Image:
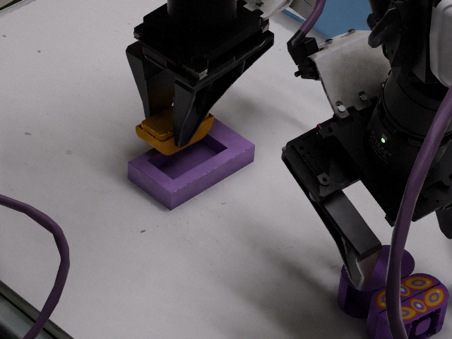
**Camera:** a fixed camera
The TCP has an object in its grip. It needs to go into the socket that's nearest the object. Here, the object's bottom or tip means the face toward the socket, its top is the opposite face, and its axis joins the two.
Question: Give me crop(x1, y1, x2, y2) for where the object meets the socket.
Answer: crop(60, 40, 250, 230)
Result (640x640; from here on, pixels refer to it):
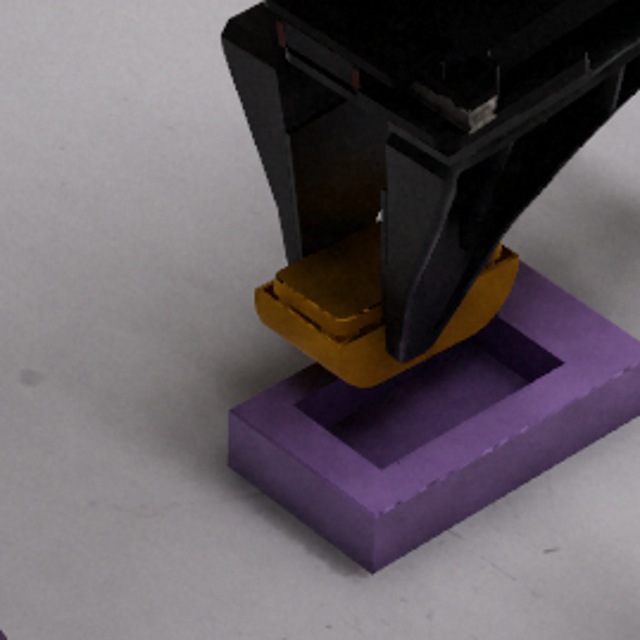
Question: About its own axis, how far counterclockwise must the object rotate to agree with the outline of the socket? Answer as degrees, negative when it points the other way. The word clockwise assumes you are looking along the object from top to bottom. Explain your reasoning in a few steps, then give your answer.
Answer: Across its bottom, its midline runs from (341, 302) to (425, 360)
Matched to the socket, that would run from (342, 302) to (425, 360)
So it's rolled about 0°
Answer: 0
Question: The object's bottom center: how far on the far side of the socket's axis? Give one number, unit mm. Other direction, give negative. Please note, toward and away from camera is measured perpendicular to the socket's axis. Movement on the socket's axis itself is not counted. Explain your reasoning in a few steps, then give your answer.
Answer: Bottom at (383, 331), socket at (429, 383)
Gap along the axis ≈ 1.3 mm
Pushed straight in, it lands at (383, 334)
Its miss has a component of 46.9 px away from the camera
Scale that way ≈ 2.47 px/mm
Offset = 46.9 / 2.47 = 19.0 mm
Answer: 19.0
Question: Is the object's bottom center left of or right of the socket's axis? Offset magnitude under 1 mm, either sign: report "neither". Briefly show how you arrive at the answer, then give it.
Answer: Bottom at (383, 331), socket at (429, 383)
Gap along the axis ≈ 1.3 mm
Pushed straight in, it lands at (383, 334)
Its miss has a component of 48.8 px left
Scale that way ≈ 3.88 px/mm
Offset = 48.8 / 3.88 = 12.6 mm
Answer: Left
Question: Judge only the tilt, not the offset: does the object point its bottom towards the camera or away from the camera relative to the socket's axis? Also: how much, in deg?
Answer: Towards, 2 deg
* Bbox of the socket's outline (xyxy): [292, 301, 565, 470]
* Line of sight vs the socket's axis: 50 deg
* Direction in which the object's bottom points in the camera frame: [-0.09, 0.79, 0.61]
